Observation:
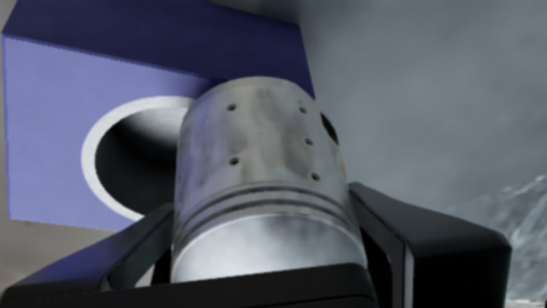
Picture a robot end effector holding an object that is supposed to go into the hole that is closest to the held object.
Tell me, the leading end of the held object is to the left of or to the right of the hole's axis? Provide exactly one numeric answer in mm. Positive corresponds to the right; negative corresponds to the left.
28.8

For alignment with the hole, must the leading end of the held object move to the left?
yes

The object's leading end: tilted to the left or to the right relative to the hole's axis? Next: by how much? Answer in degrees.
0 degrees

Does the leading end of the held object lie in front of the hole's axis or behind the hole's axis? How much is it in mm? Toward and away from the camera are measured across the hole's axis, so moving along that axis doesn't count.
in front, 14.9 mm
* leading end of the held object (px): [258, 142]
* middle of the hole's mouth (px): [175, 169]
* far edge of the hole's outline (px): [179, 221]
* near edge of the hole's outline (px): [170, 106]
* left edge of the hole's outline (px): [95, 169]
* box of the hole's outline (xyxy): [95, 107, 252, 221]
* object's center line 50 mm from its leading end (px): [268, 255]
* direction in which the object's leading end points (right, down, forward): [-0.13, -0.71, 0.69]
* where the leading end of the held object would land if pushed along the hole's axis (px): [257, 137]
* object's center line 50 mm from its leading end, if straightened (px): [268, 255]
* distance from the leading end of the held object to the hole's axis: 32.4 mm
